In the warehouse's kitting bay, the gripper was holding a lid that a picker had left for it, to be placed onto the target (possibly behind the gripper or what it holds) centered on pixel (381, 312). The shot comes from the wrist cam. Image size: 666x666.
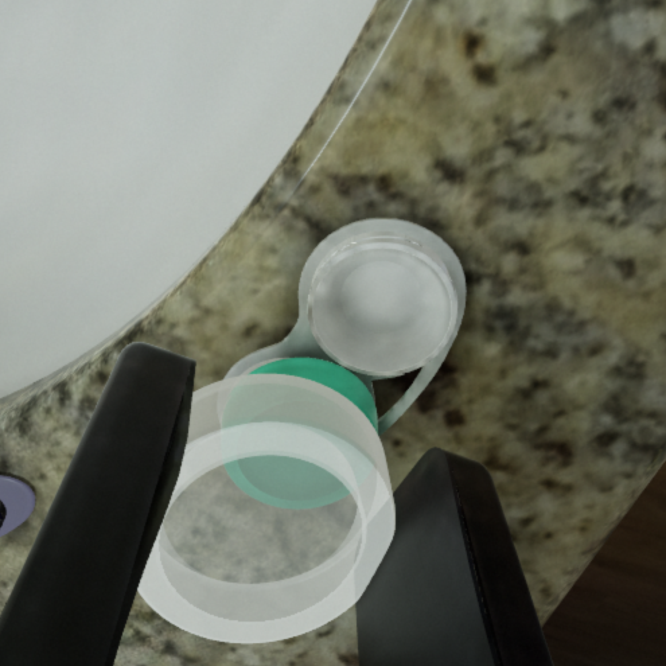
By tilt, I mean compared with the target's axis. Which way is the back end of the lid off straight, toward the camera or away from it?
Toward the camera, by 6°.

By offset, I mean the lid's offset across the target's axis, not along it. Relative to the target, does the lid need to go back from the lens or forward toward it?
Forward toward the lens, 7 mm.

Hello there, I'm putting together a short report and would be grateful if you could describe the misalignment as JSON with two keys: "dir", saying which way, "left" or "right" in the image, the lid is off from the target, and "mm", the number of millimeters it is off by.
{"dir": "left", "mm": 15}

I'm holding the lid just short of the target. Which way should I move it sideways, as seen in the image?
Right.

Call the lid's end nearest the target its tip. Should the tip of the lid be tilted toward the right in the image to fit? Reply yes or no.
yes

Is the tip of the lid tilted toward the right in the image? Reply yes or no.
no
